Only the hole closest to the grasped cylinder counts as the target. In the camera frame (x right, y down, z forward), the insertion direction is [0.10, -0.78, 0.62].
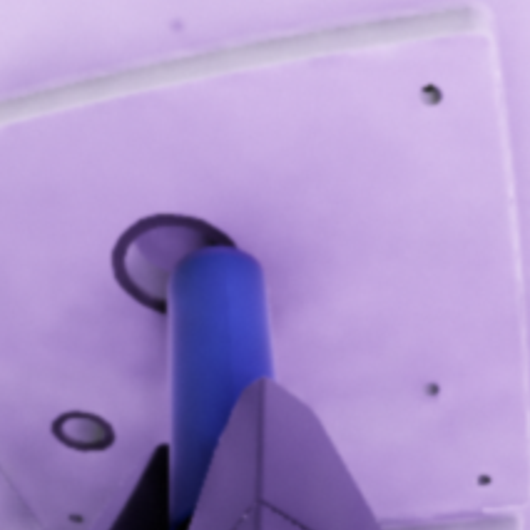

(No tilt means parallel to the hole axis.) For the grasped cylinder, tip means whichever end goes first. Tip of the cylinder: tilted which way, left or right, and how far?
7° to the left
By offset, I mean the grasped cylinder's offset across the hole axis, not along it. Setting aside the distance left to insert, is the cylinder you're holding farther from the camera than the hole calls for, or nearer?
Nearer
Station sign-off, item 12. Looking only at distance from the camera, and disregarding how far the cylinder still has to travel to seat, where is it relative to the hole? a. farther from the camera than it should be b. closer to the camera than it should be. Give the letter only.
b
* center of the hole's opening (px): (176,266)
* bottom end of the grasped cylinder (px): (217,281)
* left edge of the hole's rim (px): (124,259)
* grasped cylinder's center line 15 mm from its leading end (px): (221,347)
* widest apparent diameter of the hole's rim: 104 px
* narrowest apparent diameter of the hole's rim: 78 px
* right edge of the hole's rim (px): (228,275)
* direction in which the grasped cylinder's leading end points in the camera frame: [-0.03, -0.78, 0.63]
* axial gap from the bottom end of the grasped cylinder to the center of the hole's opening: 3 mm
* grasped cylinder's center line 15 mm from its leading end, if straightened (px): (208,347)
